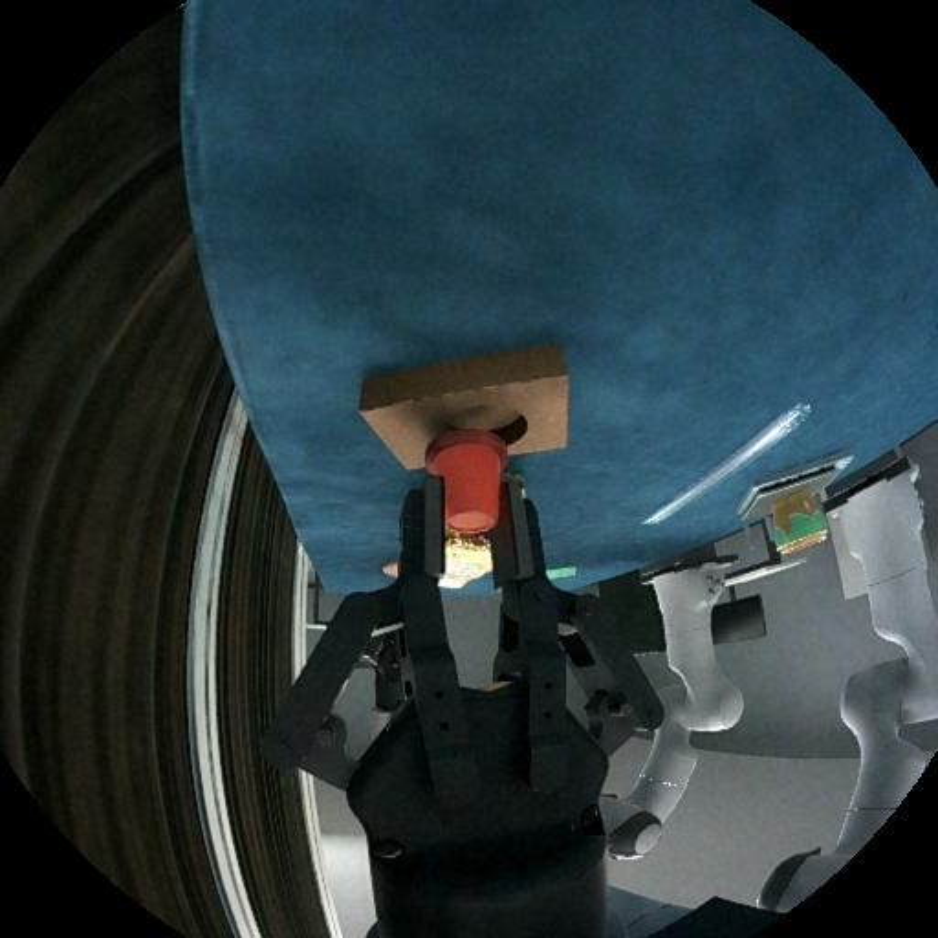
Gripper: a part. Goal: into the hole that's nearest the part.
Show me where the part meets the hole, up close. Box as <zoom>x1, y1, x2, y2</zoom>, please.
<zoom>350, 330, 580, 560</zoom>
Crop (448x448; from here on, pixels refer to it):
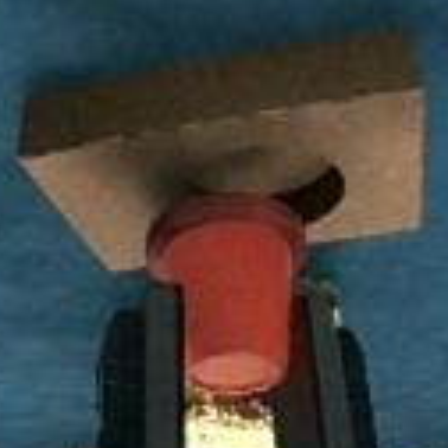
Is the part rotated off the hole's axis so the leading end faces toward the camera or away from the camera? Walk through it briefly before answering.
If it were straight, the part would be seen about 62° from end-on
It's seen about 56° from end-on
Its back end leans 62 - 56 = 6° toward the camera, so its leading end points away from the camera
Answer: Away
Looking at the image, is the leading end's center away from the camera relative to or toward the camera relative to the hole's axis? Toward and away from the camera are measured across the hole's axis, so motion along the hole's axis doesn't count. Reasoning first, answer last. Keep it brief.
Leading end at [225, 238], hole at [260, 195]
Gap along the axis ≈ 8.3 mm
Pushed straight in, it lands at [223, 204]
Its miss has a component of 6.6 px away from the camera
Scale that way ≈ 2.42 px/mm
Offset = 6.6 / 2.42 = 2.7 mm
Answer: Away
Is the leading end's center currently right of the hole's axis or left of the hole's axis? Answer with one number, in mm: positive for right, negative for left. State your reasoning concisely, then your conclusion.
Leading end at [225, 238], hole at [260, 195]
Gap along the axis ≈ 8.3 mm
Pushed straight in, it lands at [223, 204]
Its miss has a component of 37.9 px left
Scale that way ≈ 4.73 px/mm
Offset = 37.9 / 4.73 = 8.0 mm
Answer: -8.0
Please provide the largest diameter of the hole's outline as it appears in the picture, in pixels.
171
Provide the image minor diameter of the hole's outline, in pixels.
88
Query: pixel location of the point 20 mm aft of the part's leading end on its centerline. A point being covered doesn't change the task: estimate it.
[230, 324]
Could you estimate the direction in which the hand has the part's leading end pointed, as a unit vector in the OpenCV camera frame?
[-0.06, -0.85, 0.52]
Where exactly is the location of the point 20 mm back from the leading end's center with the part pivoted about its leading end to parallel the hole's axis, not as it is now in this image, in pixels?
[230, 329]
